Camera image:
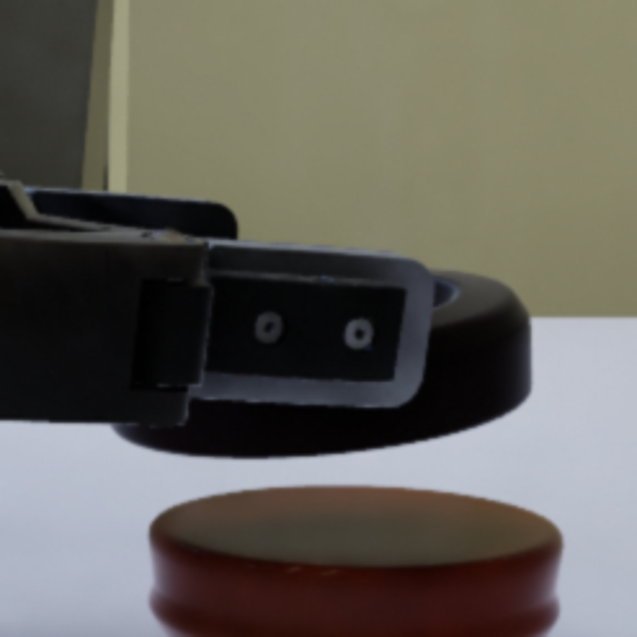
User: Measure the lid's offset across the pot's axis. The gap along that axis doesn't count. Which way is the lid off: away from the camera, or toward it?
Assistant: toward
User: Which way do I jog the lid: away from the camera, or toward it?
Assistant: away
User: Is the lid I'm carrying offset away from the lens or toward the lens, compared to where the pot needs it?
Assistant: It's offset toward the lens.
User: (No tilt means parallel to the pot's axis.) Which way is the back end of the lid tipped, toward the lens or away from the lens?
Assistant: Toward the lens
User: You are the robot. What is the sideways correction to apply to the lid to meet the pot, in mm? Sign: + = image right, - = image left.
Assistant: +5.8 mm
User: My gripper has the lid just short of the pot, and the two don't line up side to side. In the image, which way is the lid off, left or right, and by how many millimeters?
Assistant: Left, 5.8 mm
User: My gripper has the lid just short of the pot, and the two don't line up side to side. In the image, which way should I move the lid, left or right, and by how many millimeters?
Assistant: Right, 5.8 mm
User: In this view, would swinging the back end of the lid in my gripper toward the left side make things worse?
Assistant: Yes
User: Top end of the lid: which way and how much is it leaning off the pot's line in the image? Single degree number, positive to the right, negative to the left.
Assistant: -6°
